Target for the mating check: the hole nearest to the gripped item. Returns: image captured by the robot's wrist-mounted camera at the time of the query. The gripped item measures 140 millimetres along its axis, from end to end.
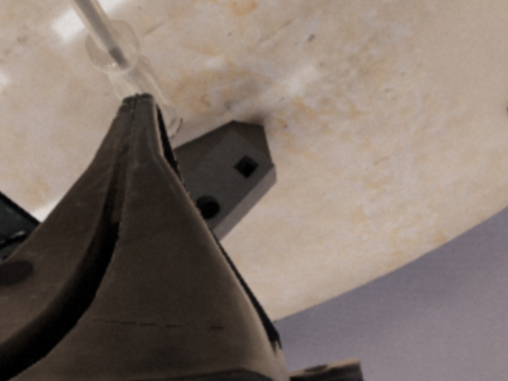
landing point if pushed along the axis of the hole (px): (211, 197)
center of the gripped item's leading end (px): (164, 125)
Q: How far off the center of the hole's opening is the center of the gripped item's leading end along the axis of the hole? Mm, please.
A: Unclear from this far: probably 103 to 135 mm. A closer look would help.
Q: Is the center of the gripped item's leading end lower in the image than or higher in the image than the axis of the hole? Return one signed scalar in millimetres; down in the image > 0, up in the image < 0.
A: -6.3
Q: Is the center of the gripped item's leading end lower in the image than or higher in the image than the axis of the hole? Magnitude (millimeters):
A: higher, 6.3 mm
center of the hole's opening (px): (206, 207)
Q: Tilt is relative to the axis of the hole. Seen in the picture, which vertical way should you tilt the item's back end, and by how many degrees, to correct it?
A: Up, 5.2°
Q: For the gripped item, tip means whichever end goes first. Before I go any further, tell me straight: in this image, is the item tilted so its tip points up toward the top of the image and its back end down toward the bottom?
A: Yes
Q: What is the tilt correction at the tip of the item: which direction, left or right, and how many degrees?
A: Right, 2.5°
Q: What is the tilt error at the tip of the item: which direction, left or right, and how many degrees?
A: Left, 2.5°
